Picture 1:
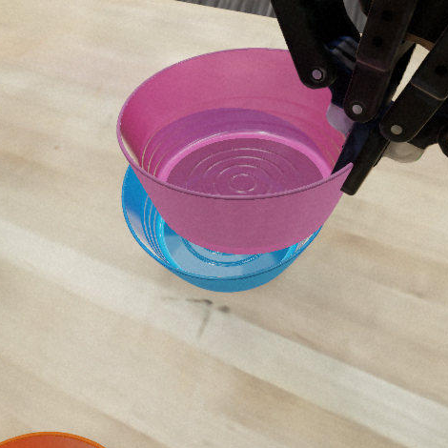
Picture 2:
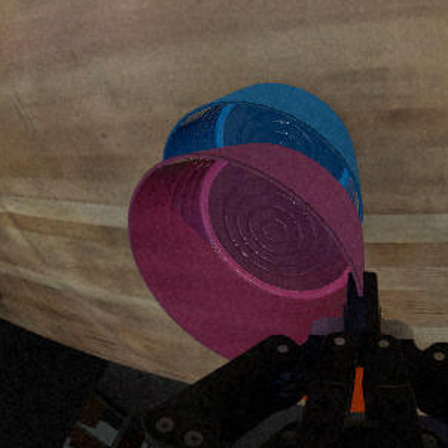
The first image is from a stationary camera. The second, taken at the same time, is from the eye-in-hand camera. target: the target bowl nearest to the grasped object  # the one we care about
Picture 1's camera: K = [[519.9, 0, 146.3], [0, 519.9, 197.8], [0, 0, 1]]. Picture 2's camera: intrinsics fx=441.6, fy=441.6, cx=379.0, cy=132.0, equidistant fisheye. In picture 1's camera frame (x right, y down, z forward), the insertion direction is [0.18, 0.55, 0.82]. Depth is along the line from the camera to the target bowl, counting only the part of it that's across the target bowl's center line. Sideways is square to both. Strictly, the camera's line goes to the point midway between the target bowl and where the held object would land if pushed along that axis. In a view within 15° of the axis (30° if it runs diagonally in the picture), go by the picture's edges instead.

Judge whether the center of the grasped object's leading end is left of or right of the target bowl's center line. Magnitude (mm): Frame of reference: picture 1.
10.3 mm right

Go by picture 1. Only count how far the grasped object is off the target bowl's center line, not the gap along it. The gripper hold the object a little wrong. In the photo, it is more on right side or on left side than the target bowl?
Right side

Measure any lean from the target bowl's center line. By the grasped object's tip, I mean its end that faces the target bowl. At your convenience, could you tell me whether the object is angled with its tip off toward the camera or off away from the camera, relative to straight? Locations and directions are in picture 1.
Toward

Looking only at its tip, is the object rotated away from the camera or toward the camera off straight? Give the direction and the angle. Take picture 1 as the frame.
Toward the camera, 12°

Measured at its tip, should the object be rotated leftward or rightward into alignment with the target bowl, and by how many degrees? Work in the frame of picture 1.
Rightward, 2°

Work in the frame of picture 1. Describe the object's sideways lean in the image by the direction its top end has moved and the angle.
Right, 2°

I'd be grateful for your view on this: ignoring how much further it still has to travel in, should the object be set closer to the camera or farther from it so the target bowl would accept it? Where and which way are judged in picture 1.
farther

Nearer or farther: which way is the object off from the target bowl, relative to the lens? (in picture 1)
Nearer
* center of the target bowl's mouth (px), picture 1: [223, 184]
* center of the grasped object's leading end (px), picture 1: [242, 187]
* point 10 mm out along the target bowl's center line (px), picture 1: [222, 174]
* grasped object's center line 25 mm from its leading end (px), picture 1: [242, 151]
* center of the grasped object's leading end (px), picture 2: [277, 226]
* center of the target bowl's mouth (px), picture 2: [256, 199]
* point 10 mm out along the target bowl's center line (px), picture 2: [250, 211]
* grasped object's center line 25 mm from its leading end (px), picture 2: [255, 252]
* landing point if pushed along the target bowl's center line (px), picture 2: [284, 209]
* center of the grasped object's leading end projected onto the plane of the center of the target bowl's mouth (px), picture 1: [243, 201]
